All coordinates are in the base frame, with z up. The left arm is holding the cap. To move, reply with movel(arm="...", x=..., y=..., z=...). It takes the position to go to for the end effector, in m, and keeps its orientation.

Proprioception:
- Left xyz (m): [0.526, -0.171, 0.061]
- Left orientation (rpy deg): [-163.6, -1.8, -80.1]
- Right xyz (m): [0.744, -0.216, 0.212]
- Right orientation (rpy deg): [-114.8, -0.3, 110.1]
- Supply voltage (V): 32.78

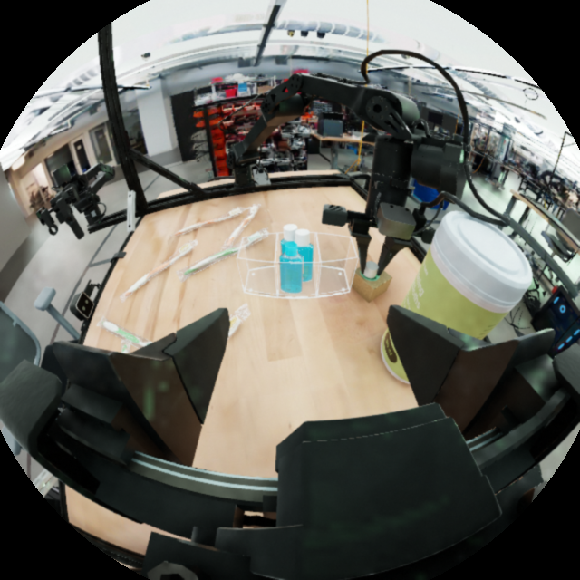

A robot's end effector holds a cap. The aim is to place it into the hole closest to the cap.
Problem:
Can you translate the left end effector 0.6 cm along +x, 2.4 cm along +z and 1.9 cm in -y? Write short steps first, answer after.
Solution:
Now at [0.526, -0.171, 0.061]
Move by [0.006, -0.019, 0.024]
x: 0.526 + 0.006 = 0.532
y: -0.171 - 0.019 = -0.190
z: 0.061 + 0.024 = 0.085
Answer: movel(arm="left", x=0.532, y=-0.190, z=0.085)
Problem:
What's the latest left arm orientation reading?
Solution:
[-163.6, -1.8, -80.1]
